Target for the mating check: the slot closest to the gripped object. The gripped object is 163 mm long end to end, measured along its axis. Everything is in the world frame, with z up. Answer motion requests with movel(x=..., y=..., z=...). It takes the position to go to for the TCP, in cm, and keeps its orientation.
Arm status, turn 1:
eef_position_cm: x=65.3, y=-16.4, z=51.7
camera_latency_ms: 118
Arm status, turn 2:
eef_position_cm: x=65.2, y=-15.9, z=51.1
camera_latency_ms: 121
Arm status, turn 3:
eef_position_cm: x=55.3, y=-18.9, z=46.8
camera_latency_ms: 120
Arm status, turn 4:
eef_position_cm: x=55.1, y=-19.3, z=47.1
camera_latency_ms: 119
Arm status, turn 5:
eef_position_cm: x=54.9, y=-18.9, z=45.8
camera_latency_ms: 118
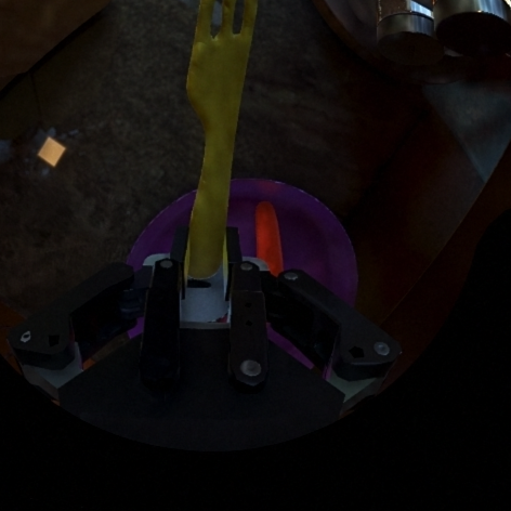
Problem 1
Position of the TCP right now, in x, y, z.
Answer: x=54.9, y=-18.9, z=45.8
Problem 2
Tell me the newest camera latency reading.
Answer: 118 ms
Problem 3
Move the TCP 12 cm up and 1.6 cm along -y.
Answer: movel(x=54.9, y=-20.5, z=57.8)
